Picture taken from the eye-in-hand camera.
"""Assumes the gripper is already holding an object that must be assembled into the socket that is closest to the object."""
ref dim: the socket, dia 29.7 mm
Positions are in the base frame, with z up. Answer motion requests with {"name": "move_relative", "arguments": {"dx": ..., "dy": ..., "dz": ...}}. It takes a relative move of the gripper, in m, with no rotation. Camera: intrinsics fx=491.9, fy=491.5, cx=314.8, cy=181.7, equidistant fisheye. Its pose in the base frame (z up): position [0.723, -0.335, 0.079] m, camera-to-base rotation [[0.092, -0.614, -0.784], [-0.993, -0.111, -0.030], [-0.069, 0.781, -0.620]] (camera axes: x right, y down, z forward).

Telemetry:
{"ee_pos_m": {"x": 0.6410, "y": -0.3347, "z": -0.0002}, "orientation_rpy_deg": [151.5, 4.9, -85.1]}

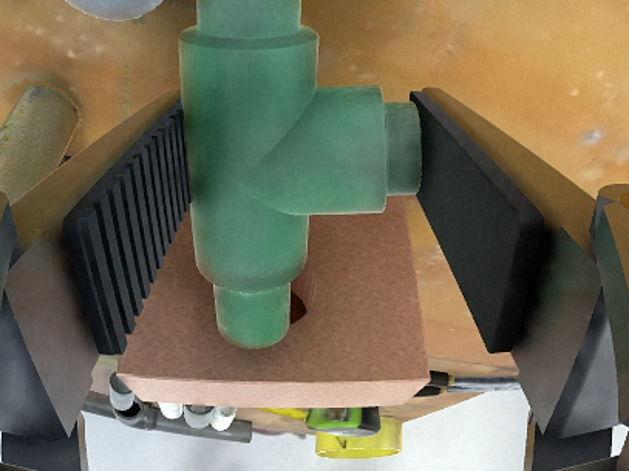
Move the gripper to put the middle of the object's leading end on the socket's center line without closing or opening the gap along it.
{"name": "move_relative", "arguments": {"dx": 0.0000, "dy": -0.0022, "dz": -0.0154}}
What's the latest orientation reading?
[151.5, 4.9, -85.1]
